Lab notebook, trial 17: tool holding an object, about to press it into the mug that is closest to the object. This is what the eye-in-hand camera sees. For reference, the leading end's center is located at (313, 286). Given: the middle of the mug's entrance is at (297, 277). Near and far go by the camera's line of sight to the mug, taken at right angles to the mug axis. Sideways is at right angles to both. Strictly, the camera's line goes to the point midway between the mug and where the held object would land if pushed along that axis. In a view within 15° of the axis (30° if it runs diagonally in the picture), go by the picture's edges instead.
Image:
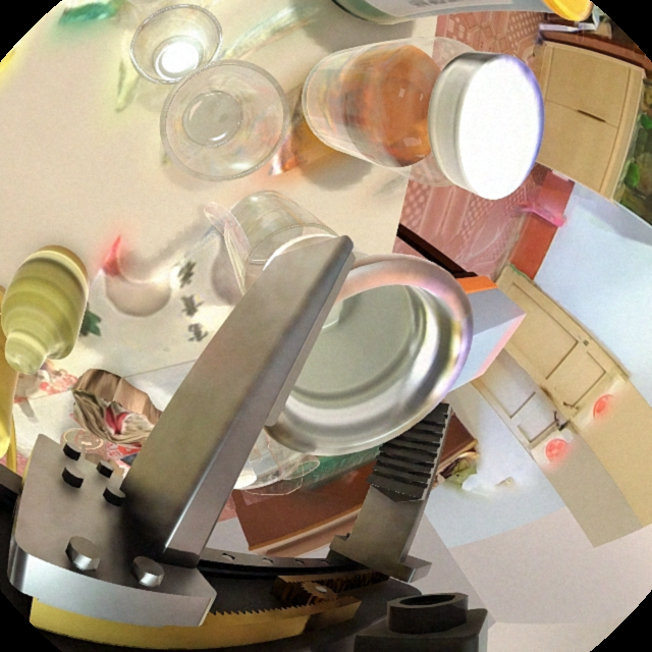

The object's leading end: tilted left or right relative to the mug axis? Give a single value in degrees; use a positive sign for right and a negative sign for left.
+0.9
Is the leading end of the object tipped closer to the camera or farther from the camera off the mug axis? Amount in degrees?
14.3 degrees farther
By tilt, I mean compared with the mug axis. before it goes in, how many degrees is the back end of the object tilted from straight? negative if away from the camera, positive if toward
+14.3°
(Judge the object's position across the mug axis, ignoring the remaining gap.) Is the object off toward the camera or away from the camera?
toward the camera
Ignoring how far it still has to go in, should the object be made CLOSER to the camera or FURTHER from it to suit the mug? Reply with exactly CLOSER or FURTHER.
FURTHER
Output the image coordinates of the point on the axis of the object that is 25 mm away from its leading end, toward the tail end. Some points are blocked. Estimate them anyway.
(329, 309)
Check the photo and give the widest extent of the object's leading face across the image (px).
108
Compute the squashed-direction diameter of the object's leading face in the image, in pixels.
95
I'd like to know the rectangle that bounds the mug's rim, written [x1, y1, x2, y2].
[244, 226, 345, 319]
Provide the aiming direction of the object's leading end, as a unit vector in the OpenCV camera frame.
[-0.31, -0.50, 0.81]
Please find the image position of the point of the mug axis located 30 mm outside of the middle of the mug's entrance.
(317, 305)
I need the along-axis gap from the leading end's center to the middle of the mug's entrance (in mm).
36.1
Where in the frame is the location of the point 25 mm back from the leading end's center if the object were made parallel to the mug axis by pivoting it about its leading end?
(335, 317)
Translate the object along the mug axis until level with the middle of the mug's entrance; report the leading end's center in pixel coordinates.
(289, 253)
